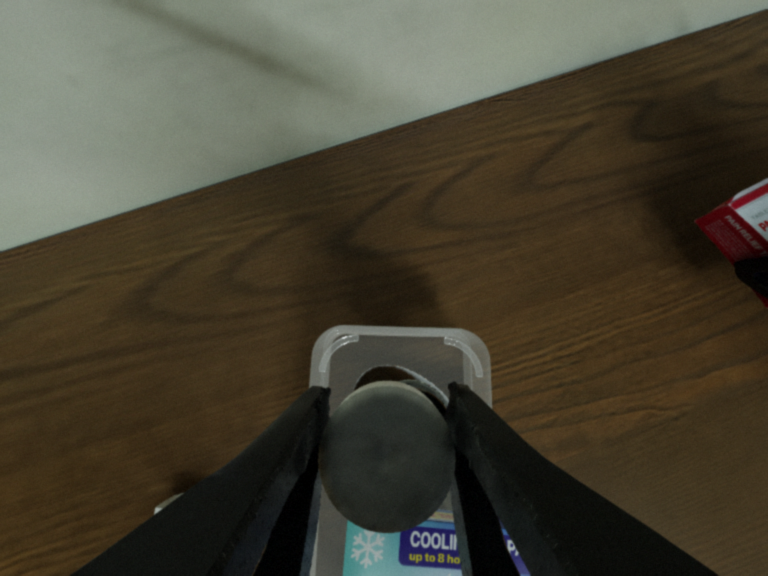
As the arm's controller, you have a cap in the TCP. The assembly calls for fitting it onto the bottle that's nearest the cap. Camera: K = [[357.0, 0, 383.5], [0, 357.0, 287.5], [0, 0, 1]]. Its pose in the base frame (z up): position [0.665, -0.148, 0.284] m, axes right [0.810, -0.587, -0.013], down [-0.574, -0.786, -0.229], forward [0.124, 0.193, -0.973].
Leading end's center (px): (387, 441)
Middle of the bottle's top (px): (412, 430)
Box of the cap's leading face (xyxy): [327, 380, 446, 507]
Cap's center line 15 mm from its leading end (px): (386, 457)
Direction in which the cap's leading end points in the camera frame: [0.01, 0.19, 0.98]
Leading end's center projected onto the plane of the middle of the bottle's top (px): (387, 429)
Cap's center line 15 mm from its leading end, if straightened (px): (386, 455)
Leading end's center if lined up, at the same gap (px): (418, 443)

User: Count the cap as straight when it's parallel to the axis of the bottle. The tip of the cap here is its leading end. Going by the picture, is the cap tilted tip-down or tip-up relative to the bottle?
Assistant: tip-up

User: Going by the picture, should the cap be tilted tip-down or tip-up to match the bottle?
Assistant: tip-down

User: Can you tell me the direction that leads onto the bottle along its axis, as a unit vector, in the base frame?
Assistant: [0.00, 0.00, -1.00]

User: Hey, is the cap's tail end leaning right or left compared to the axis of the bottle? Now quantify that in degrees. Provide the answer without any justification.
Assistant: 0°

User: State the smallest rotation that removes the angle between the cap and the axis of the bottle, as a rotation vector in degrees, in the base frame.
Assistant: [-2, 1, 0]

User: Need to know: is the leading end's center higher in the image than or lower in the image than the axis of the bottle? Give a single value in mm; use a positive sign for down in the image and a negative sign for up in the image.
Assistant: -0.3

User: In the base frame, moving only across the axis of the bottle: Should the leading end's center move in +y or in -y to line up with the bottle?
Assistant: -y

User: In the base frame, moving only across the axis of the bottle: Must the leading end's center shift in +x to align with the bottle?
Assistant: Yes

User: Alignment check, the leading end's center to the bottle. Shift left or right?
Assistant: Right
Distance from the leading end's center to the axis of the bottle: 7.9 mm
